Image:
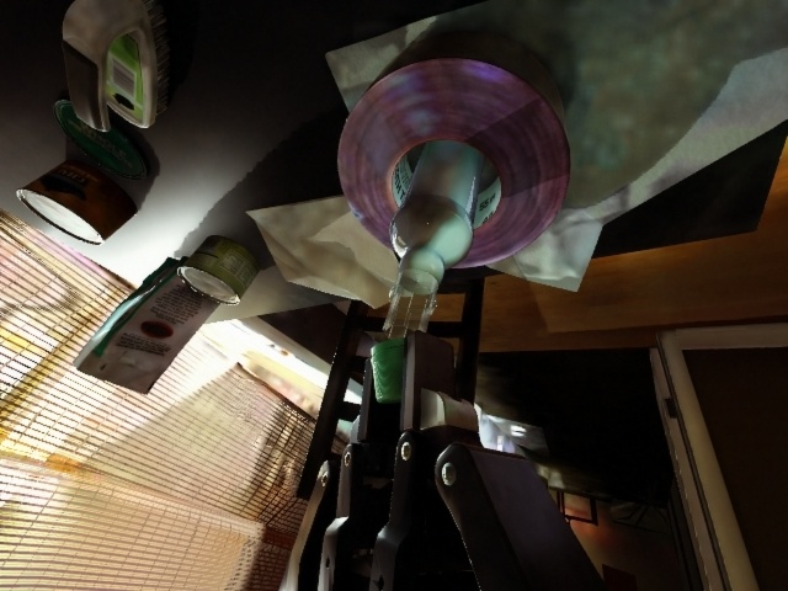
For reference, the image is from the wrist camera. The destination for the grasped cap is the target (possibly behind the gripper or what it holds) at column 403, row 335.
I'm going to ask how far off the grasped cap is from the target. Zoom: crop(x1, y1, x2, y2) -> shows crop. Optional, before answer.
crop(340, 270, 470, 400)
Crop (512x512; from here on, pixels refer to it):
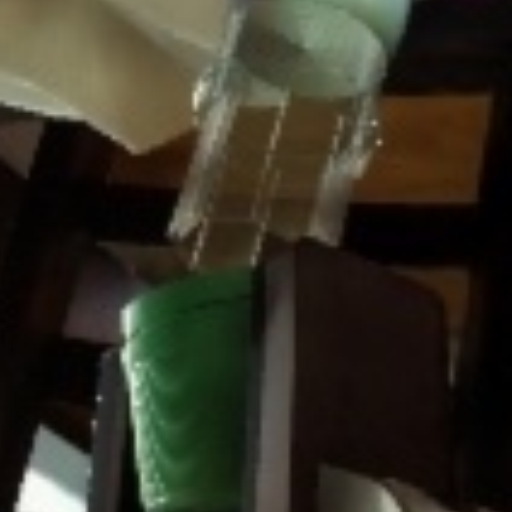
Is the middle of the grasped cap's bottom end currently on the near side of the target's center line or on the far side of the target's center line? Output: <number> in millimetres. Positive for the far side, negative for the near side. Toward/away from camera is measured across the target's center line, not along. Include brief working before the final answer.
Leading end at (229, 301), target at (248, 258)
Gap along the axis ≈ 7.8 mm
Pushed straight on, it lands at (246, 242)
Its miss has a component of 14.2 px to the near side
Scale that way ≈ 3.71 px/mm
Offset = 14.2 / 3.71 = 3.8 mm
Answer: -3.8
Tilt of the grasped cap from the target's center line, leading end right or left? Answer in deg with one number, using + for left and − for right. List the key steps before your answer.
Leading end at (229, 301)
10 mm back along its center line: (243, 387)
If it were straight, that would be at (207, 382)
The difference has a component of 36.6 px right
At about 9.02 px/mm, that's 36.6 / 9.02 = 4.1 mm
Its tail end leans asin(4.1 / 10) = 24° that way, so its leading end points left
Answer: 24
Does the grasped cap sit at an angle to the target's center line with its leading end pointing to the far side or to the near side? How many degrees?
6° to the near side
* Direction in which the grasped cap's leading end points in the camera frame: [-0.14, -0.88, 0.45]
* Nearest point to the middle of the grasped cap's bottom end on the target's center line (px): (232, 316)
